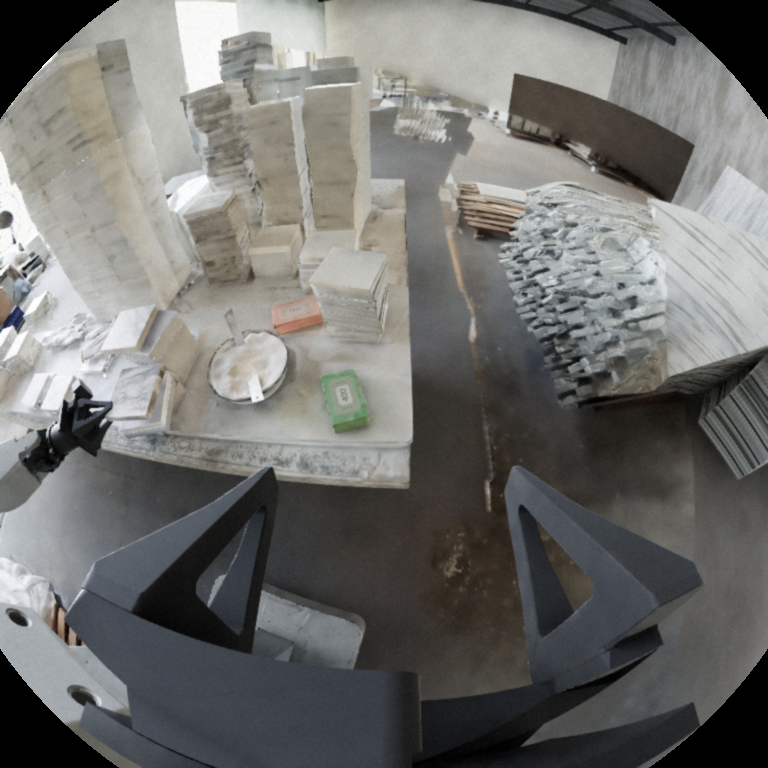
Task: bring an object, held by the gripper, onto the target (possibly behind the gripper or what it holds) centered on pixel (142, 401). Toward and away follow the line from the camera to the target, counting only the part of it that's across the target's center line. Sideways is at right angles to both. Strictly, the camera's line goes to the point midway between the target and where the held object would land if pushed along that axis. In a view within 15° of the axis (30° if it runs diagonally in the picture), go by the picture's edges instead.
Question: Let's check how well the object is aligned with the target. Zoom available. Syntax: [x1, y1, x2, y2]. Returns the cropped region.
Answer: [80, 370, 200, 490]
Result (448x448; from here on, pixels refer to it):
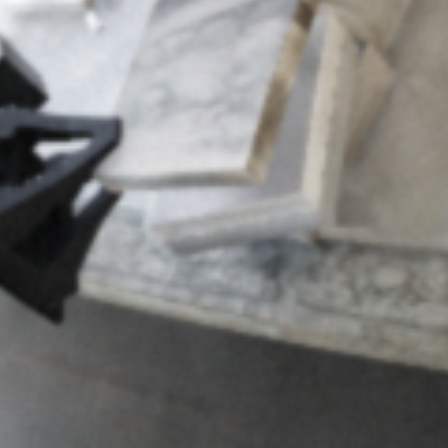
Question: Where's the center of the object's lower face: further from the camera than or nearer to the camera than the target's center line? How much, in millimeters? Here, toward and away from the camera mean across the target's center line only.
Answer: Hard to tell from this view: probably between 12 mm nearer and 0 mm. A closer look or another angle would help.
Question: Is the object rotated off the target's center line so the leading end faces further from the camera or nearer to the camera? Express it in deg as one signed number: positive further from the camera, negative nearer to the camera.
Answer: -1
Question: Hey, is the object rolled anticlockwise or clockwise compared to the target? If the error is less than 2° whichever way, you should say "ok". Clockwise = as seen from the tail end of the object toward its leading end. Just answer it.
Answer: clockwise
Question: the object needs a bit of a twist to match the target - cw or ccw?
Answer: ccw
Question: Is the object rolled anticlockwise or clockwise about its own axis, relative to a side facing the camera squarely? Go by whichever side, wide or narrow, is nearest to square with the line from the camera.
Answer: anticlockwise
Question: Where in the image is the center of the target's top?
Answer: (233, 118)
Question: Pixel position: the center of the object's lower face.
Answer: (212, 92)
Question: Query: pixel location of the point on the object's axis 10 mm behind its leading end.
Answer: (200, 80)
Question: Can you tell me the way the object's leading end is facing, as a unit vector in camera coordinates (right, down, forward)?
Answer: [0.01, 0.56, 0.83]
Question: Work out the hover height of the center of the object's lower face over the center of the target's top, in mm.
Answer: 27 mm
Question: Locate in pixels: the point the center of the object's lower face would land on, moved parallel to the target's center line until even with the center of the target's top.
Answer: (243, 123)
